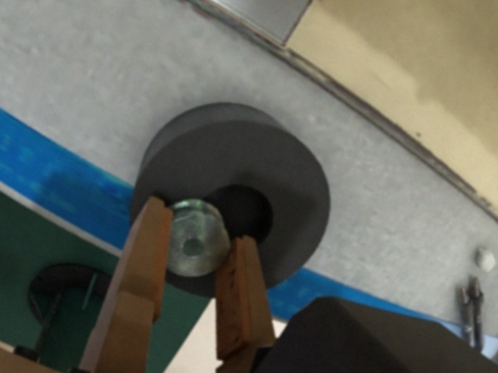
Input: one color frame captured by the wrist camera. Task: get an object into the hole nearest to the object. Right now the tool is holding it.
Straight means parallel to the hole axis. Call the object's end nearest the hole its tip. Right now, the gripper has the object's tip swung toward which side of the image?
Left
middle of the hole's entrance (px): (233, 221)
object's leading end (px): (189, 229)
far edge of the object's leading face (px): (195, 256)
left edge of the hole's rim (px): (193, 228)
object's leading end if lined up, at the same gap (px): (234, 224)
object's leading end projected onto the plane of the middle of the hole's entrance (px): (189, 226)
